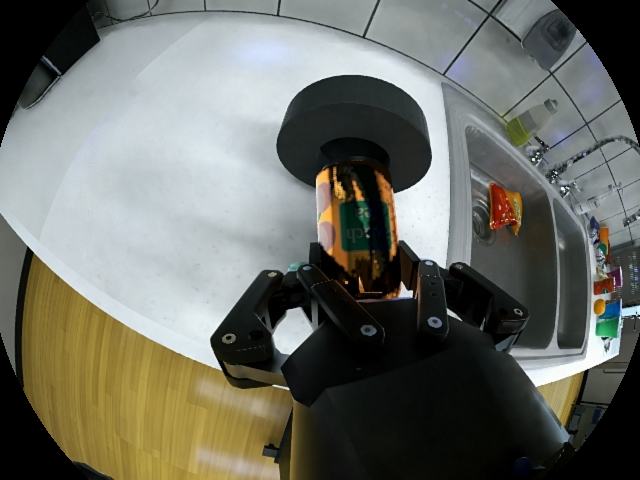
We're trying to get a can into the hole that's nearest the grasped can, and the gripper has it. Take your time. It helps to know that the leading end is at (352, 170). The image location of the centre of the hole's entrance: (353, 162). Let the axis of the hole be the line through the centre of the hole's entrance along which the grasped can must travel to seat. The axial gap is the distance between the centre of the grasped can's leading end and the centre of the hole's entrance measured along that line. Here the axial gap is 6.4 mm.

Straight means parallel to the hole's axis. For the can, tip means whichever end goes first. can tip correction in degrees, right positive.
9
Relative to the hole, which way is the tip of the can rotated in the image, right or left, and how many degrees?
Left, 9 degrees
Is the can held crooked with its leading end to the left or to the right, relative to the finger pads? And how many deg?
left, 1°
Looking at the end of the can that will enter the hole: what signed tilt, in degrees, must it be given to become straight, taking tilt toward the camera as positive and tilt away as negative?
-8°
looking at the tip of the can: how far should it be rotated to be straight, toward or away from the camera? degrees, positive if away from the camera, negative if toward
+8°
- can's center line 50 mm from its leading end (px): (357, 233)
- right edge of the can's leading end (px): (383, 169)
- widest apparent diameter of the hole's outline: 74 px
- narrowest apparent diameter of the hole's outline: 44 px
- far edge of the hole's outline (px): (351, 180)
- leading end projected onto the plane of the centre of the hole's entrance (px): (353, 164)
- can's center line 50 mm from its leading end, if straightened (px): (346, 230)
